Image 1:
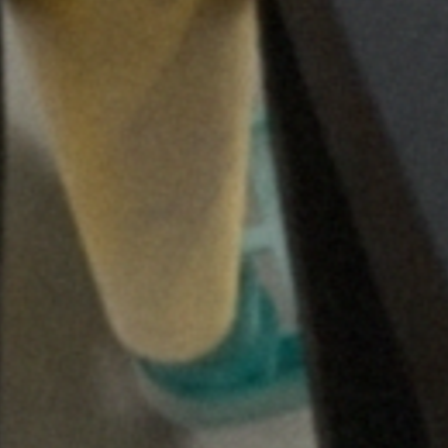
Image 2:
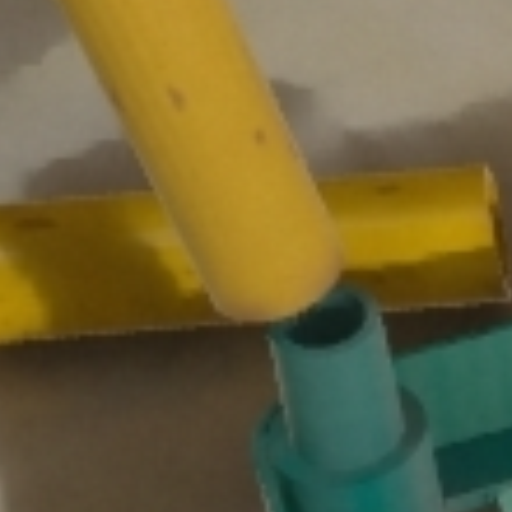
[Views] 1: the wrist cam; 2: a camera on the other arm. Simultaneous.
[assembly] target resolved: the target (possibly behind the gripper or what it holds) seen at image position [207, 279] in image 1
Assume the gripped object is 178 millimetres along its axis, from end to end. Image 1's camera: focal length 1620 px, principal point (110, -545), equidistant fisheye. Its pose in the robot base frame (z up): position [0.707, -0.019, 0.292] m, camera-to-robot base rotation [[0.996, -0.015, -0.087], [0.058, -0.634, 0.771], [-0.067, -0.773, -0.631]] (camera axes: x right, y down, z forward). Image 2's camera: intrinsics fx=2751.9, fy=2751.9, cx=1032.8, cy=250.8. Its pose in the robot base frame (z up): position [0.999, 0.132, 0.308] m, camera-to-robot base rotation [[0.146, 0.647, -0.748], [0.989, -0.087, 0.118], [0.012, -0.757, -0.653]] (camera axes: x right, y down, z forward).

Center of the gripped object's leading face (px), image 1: (171, 302)
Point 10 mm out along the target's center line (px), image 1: (206, 256)
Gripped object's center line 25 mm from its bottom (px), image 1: (167, 270)
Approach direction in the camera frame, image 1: [0.07, 0.77, 0.63]
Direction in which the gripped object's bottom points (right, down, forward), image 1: [0.06, 0.65, 0.76]
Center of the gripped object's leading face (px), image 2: (277, 273)
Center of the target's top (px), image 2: (323, 319)
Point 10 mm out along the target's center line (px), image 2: (312, 266)
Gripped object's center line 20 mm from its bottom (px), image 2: (226, 169)
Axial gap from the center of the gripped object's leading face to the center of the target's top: 5 mm
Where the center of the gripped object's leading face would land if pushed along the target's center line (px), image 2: (283, 298)
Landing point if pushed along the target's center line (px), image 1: (172, 312)
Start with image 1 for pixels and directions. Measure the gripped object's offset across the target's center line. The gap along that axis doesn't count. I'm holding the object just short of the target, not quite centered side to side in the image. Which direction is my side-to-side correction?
Rightward.
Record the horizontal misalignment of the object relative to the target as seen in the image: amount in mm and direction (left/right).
6 mm left
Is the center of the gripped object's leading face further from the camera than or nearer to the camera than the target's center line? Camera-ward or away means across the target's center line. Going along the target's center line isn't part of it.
Nearer
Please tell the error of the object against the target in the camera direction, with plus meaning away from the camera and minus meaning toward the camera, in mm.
-5 mm
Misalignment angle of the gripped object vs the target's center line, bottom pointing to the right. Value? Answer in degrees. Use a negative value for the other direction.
-0.1
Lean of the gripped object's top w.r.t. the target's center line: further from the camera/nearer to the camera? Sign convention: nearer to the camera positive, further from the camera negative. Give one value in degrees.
+10.3
